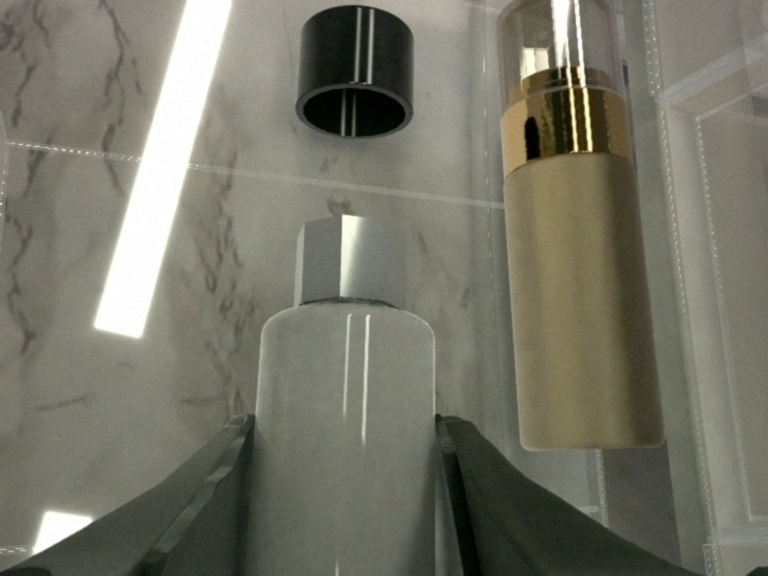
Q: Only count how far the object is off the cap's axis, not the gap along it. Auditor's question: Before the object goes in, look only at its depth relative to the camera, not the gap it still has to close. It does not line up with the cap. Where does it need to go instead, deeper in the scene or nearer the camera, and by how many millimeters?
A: Deeper in the scene, 12.8 mm
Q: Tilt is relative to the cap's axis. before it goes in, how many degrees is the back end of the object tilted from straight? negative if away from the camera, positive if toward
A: +4°
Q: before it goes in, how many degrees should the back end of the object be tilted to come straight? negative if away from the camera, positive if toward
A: -4°
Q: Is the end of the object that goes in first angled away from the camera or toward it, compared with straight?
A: away
